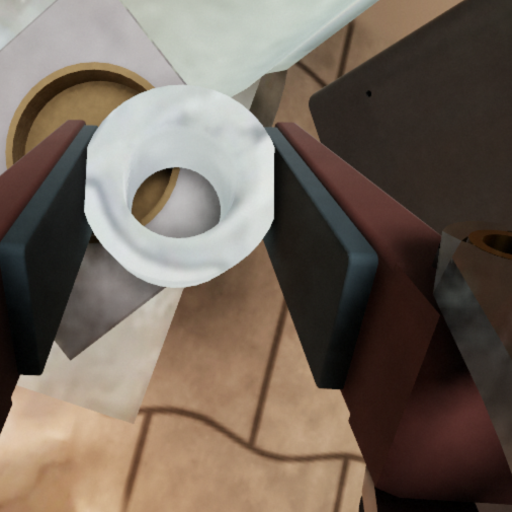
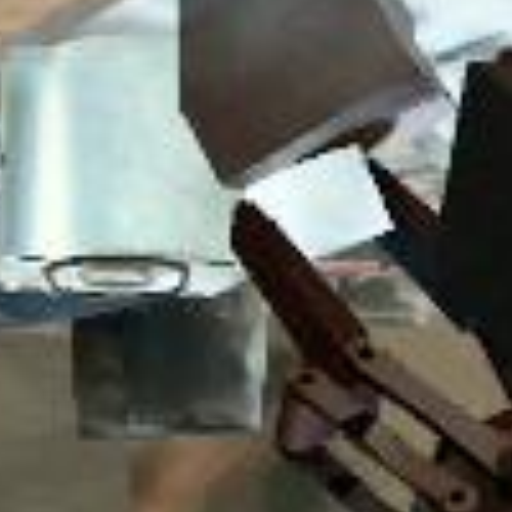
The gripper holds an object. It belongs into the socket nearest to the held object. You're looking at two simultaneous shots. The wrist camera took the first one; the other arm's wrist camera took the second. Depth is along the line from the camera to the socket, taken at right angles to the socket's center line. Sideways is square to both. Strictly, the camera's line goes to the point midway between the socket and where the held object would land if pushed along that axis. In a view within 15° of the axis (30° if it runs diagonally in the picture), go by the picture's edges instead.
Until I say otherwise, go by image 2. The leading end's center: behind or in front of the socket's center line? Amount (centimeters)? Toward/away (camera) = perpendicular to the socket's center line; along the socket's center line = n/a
2.32 cm in front
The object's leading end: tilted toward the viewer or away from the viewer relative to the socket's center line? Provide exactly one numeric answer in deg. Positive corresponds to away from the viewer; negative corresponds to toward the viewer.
-8.9
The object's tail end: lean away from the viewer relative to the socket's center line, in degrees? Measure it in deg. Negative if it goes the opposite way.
8.9
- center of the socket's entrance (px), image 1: (91, 154)
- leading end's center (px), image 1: (175, 210)
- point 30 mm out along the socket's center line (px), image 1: (64, 133)
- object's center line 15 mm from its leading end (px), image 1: (177, 196)
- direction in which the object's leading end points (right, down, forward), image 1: [0.06, 0.10, 0.99]
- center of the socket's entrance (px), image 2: (335, 155)
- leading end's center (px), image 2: (299, 169)
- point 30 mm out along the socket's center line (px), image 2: (381, 234)
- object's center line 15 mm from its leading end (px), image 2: (318, 213)
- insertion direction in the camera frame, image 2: [-0.39, -0.85, 0.36]
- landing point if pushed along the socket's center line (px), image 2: (293, 158)
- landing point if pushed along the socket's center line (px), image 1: (175, 210)
